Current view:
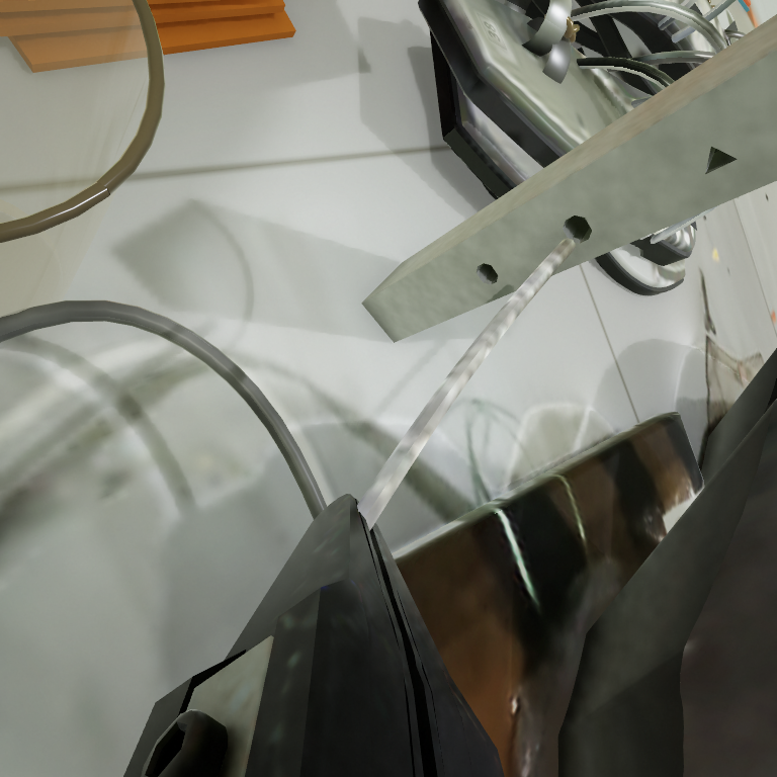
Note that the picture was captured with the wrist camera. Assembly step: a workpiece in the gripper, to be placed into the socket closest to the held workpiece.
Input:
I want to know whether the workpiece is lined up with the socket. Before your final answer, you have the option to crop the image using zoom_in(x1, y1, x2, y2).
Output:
zoom_in(480, 150, 640, 310)
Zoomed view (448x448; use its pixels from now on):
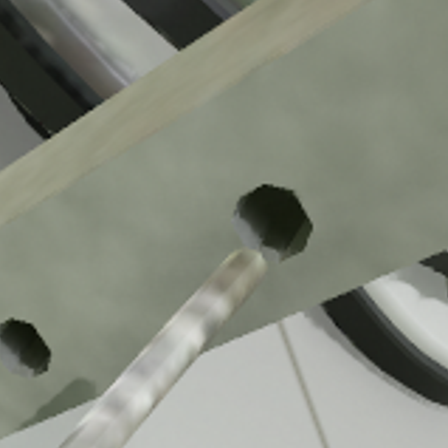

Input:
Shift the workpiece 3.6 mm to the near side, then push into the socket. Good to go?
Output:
Not yet. That move goes the wrong way. Move the workpiece 3.6 mm to the far side. Then slide it straight in.

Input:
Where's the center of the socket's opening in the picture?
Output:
(271, 224)

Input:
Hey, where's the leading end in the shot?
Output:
(247, 266)

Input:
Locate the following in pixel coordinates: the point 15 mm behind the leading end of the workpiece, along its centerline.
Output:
(182, 357)

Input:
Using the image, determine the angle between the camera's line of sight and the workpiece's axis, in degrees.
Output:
33.9

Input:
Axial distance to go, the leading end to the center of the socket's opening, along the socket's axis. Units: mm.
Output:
13.2 mm

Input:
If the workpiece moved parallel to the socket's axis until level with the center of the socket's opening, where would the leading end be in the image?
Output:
(294, 195)

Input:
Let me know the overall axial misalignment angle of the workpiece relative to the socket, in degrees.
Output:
1.4
